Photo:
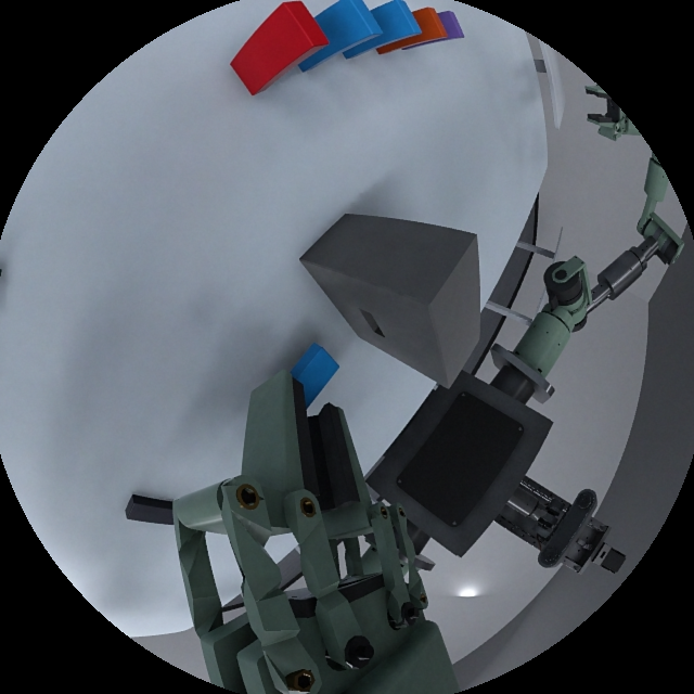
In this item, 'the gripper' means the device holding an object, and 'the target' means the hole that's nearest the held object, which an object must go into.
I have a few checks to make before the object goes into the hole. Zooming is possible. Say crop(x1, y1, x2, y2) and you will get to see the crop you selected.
crop(270, 250, 430, 410)
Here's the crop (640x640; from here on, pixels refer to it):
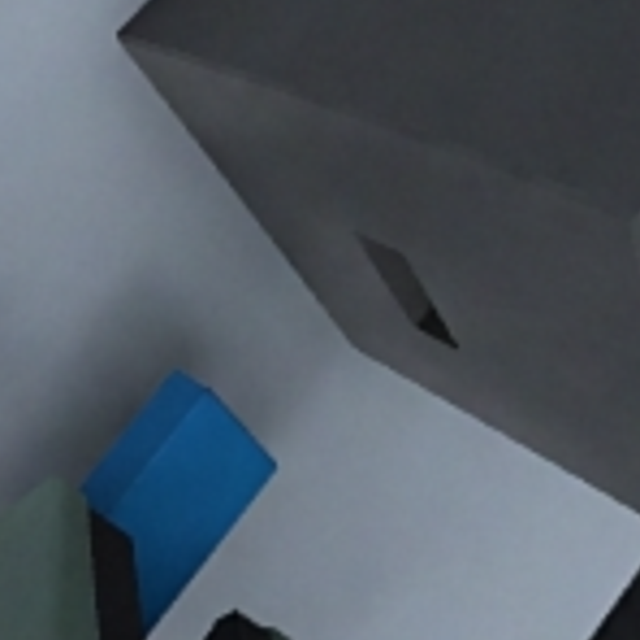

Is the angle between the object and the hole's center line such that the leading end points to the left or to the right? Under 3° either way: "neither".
neither

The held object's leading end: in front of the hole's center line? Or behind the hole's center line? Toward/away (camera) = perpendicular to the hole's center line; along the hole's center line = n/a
behind

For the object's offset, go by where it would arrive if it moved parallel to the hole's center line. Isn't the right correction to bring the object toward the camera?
Yes

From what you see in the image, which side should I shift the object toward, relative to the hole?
The right

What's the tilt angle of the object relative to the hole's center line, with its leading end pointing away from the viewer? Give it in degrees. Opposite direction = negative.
4

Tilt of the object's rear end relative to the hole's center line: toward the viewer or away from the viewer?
toward

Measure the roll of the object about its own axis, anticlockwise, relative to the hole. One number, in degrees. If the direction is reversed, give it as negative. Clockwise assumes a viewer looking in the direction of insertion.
-1

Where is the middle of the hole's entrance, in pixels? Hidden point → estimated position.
[408, 293]

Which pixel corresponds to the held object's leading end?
[230, 418]

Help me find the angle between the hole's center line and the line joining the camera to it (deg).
74°

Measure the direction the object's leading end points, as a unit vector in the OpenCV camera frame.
[0.60, -0.77, 0.21]

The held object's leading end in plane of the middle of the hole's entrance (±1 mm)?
no

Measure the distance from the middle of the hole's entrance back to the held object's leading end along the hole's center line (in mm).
25 mm

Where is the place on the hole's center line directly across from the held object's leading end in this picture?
[281, 454]

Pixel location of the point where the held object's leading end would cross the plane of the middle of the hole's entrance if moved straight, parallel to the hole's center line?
[352, 266]
